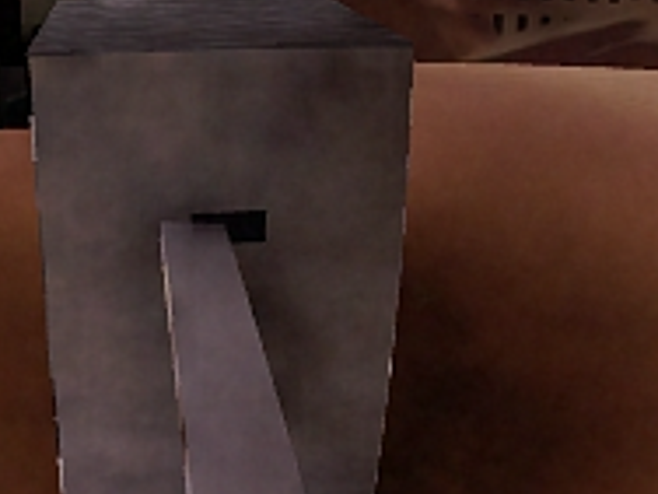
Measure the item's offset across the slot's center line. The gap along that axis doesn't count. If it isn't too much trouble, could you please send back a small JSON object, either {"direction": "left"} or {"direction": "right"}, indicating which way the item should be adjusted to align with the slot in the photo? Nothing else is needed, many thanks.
{"direction": "right"}
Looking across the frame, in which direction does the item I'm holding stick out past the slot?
To the left.
